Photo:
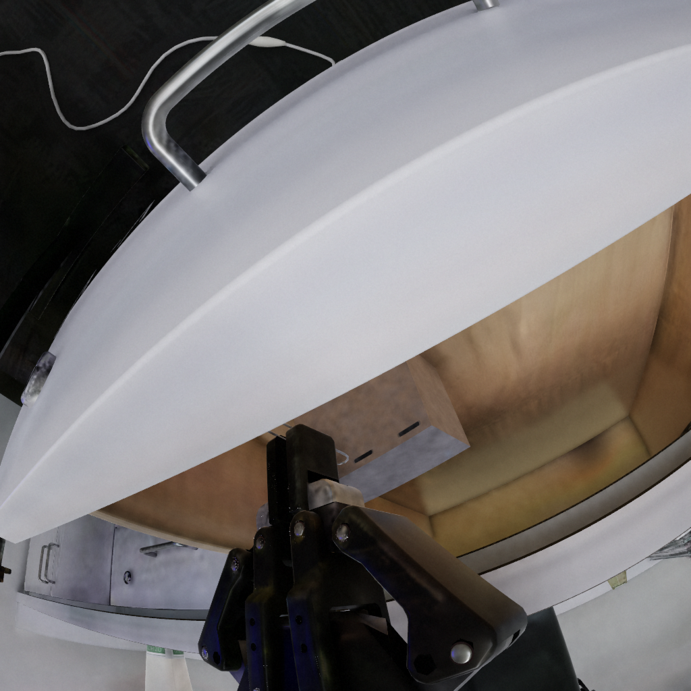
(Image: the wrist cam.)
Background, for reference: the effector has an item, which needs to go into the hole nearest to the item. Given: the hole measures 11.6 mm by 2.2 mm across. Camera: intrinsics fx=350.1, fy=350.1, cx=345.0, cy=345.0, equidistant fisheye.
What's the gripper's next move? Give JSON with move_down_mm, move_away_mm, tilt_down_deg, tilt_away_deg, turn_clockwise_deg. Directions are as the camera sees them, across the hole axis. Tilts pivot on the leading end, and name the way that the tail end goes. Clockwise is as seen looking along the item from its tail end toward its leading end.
{"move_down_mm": -5.4, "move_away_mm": -0.3, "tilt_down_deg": 5, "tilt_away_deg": -4, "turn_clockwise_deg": 0}
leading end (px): [345, 462]
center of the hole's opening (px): [363, 456]
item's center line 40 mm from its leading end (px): [278, 430]
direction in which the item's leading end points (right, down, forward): [0.68, 0.52, 0.52]
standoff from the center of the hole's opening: 9.9 mm
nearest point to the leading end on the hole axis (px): [349, 451]
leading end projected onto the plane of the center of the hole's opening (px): [359, 466]
